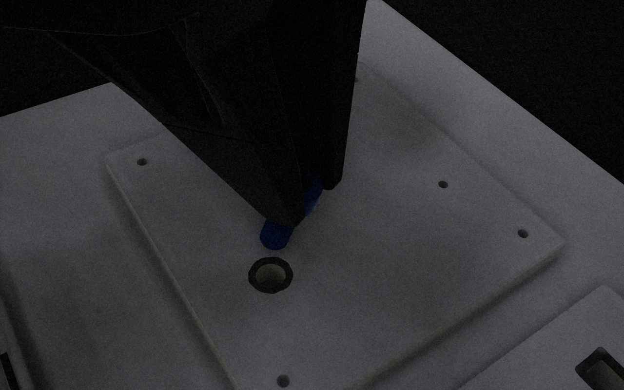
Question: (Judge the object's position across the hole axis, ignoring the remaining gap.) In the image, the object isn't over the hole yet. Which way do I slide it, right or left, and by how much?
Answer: Left, 0.7 mm
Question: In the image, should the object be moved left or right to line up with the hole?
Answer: Left
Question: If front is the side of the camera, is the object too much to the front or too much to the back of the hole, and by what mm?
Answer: Too much to the back, 6.5 mm.
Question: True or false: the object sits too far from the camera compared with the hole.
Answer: True
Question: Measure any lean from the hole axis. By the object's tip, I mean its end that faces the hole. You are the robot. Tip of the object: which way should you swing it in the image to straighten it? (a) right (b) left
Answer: a
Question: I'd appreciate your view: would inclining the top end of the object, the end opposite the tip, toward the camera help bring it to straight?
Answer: No
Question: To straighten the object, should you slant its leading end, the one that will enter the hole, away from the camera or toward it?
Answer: toward
